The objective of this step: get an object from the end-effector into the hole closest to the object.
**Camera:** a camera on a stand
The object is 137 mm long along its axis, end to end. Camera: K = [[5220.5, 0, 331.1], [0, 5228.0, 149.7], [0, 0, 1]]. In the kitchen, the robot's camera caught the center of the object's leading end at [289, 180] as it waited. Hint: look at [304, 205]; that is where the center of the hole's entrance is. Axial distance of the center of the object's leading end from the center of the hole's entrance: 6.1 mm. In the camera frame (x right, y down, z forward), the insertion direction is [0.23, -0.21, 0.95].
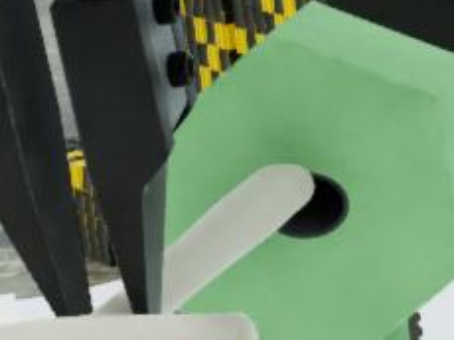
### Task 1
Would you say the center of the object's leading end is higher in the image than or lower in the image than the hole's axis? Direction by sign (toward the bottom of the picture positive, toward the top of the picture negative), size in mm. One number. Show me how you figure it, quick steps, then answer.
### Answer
Leading end at [289, 180], hole at [304, 205]
Gap along the axis ≈ 6.1 mm
Pushed straight in, it lands at [298, 172]
Its miss has a component of 32.4 px toward the top of the picture
Scale that way ≈ 5.8 px/mm
Offset = 32.4 / 5.8 = 5.6 mm
Answer: -5.6
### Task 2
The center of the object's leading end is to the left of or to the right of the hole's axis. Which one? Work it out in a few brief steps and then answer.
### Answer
Leading end at [289, 180], hole at [304, 205]
Gap along the axis ≈ 6.1 mm
Pushed straight in, it lands at [298, 172]
Its miss has a component of 6.3 px to the left
Scale that way ≈ 5.78 px/mm
Offset = 6.3 / 5.78 = 1.1 mm
Answer: left
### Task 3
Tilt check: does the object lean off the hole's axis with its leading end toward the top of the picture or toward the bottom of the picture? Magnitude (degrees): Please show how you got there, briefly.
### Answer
Leading end at [289, 180]
50 mm back along its center line: [213, 245]
If it were straight, that would be at [212, 249]
The difference has a component of 3.6 px toward the top of the picture
At about 6.17 px/mm, that's 3.6 / 6.17 = 0.6 mm
Its rear end leans asin(0.6 / 50) = 1° that way, so its leading end points toward the bottom of the picture
Answer: down, 1 degree
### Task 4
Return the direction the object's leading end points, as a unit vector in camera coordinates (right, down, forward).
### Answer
[0.23, -0.20, 0.95]
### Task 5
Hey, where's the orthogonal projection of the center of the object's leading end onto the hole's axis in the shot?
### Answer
[295, 213]
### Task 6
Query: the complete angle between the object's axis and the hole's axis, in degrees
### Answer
1 degree
